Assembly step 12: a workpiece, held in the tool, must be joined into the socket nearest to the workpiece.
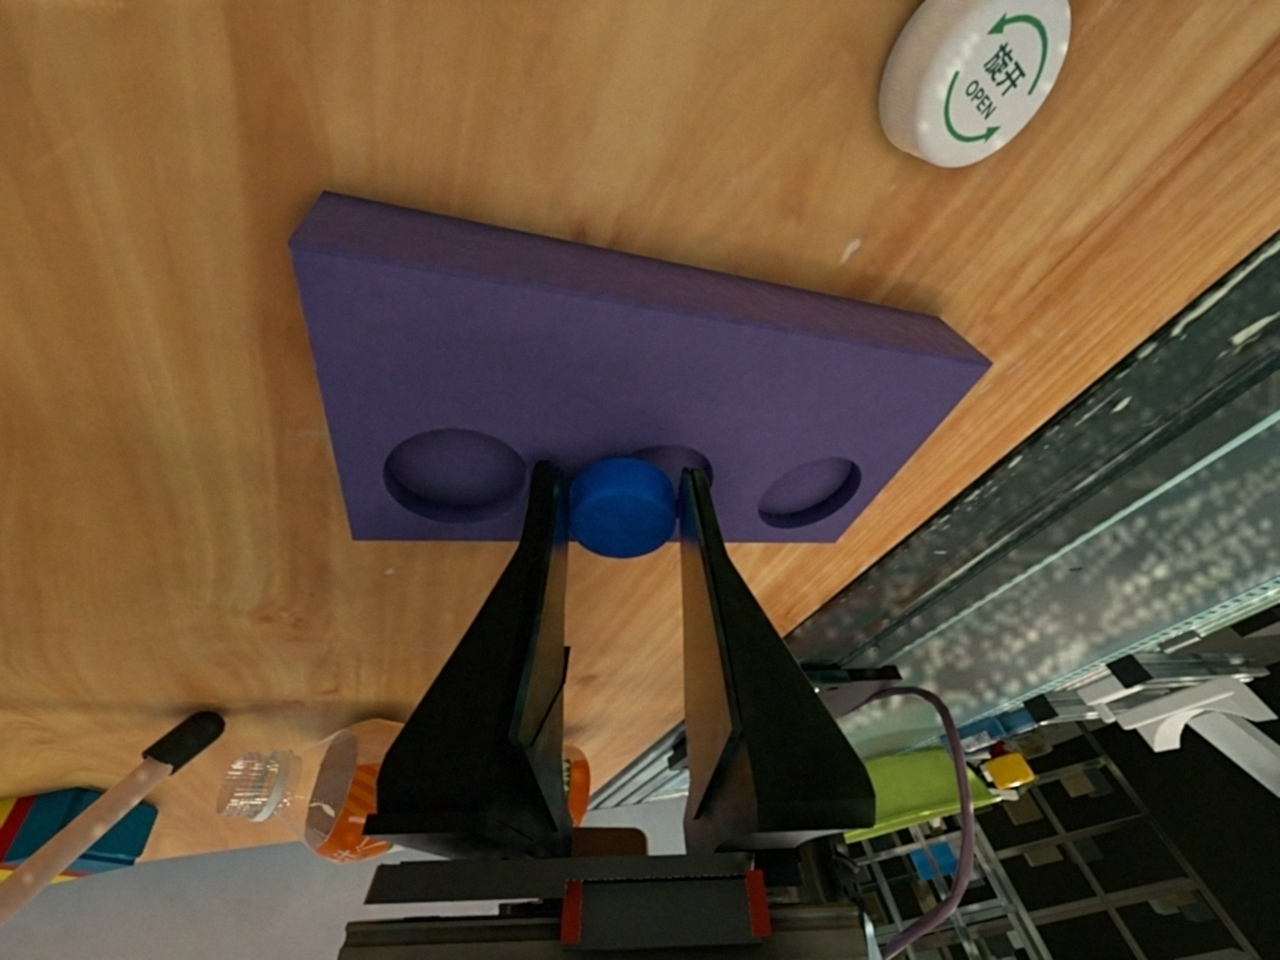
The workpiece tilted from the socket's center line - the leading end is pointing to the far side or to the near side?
far side

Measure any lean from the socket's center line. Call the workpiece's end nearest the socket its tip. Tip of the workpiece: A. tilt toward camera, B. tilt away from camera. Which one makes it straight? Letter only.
A

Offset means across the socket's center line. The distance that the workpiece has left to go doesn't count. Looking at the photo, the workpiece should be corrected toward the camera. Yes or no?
No

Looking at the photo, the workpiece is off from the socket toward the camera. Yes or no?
Yes

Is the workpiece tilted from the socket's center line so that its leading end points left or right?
right

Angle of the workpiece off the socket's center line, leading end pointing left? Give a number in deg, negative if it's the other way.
-8.6
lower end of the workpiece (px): [622, 496]
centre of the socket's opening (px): [655, 488]
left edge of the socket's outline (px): [597, 504]
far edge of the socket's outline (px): [663, 523]
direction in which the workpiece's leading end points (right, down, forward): [-0.03, -0.69, 0.73]
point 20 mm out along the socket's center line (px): [671, 542]
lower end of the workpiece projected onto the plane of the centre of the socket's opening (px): [620, 488]
